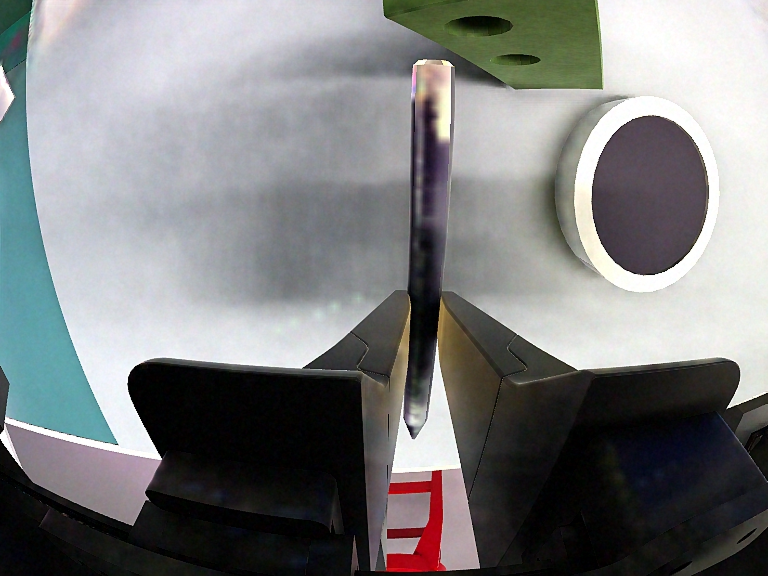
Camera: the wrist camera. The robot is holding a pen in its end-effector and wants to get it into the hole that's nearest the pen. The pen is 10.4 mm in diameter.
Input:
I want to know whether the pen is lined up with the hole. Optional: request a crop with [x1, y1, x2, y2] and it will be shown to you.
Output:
[310, 0, 560, 250]
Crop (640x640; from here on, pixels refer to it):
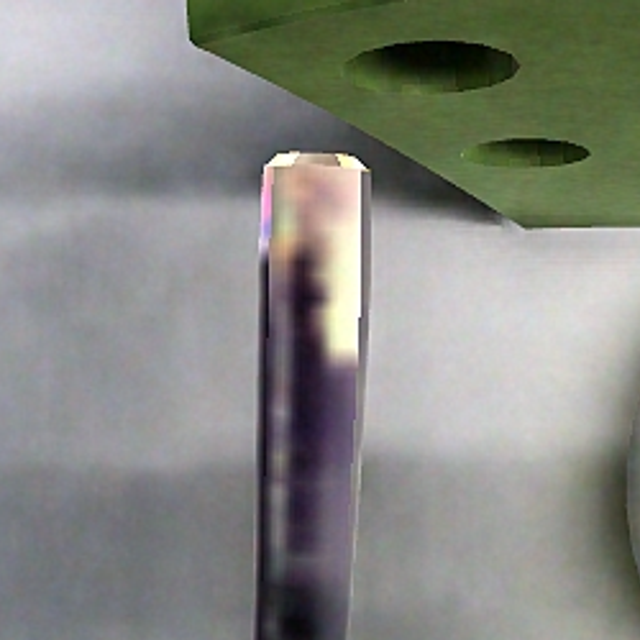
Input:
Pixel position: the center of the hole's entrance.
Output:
(430, 69)
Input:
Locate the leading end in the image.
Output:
(317, 157)
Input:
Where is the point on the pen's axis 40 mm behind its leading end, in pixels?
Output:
(303, 572)
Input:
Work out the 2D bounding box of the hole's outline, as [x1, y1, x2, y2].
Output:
[341, 40, 520, 94]
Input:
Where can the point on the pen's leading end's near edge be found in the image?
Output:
(312, 151)
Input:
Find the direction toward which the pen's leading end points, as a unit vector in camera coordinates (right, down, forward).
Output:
[0.00, -0.88, -0.47]
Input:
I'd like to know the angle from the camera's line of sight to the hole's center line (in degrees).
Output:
71.3 deg
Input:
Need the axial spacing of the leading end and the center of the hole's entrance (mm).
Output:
8.4 mm
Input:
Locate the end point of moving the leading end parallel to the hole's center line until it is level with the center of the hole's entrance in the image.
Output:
(309, 72)
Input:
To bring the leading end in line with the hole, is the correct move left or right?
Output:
right
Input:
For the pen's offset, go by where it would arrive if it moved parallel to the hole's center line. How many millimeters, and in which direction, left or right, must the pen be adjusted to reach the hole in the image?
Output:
10.8 mm, right
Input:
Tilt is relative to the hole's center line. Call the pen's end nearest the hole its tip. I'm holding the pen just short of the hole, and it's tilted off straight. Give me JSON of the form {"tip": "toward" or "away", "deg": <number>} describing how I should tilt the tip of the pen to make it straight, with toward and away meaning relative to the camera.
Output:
{"tip": "away", "deg": 7.1}
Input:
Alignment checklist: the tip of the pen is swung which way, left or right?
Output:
right
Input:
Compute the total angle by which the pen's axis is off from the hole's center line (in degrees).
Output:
9.1 deg
